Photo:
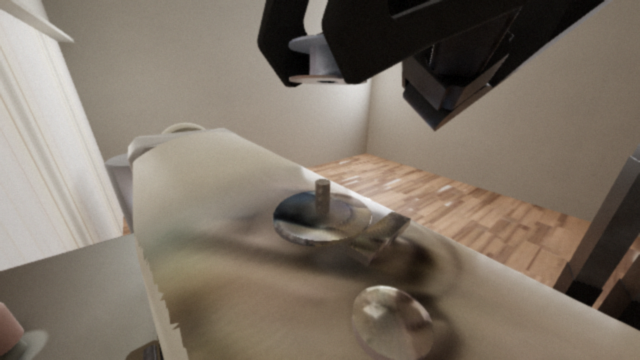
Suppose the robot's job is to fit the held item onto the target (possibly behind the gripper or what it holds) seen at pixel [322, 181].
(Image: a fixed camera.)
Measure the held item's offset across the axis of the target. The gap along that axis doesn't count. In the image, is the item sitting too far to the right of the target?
Yes
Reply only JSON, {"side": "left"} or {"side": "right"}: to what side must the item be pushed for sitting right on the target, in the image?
{"side": "left"}
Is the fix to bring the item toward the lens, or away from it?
Away from the lens, 7.9 mm.
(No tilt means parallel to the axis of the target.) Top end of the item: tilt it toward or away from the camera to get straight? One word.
toward
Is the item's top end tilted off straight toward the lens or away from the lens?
Away from the lens, 4 degrees.
